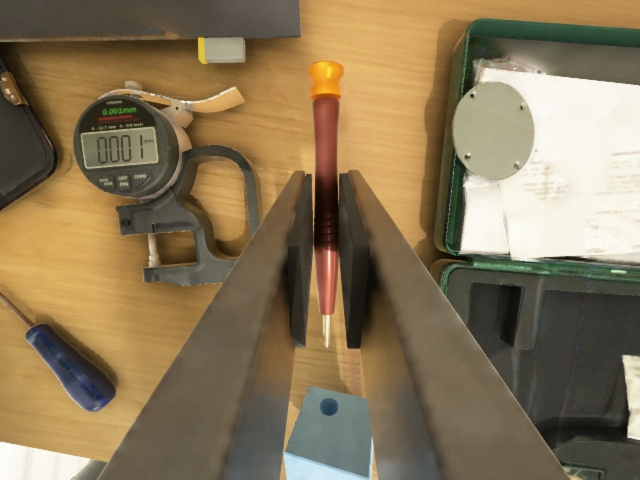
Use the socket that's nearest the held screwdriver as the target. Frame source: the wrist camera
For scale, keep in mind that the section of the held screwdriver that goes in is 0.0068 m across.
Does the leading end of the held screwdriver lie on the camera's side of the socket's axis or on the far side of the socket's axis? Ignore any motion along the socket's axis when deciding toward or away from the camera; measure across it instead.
far side

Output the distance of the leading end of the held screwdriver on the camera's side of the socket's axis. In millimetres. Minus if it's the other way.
-3

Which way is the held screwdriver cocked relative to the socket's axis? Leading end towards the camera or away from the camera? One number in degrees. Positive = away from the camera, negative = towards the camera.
-1.0

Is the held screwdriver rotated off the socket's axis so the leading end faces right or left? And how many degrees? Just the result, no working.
left, 1.3 degrees

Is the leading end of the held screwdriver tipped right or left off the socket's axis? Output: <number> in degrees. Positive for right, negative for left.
-1.3

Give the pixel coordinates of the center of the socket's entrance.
[329, 406]

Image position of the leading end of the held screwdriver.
[327, 348]

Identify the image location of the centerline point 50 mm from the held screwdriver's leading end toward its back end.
[326, 243]

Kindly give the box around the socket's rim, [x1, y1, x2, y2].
[319, 398, 338, 415]

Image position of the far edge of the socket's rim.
[328, 397]

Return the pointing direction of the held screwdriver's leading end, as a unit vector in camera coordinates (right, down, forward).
[0.01, 0.96, 0.29]

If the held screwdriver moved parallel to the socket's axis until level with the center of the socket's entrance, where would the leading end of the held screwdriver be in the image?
[328, 400]
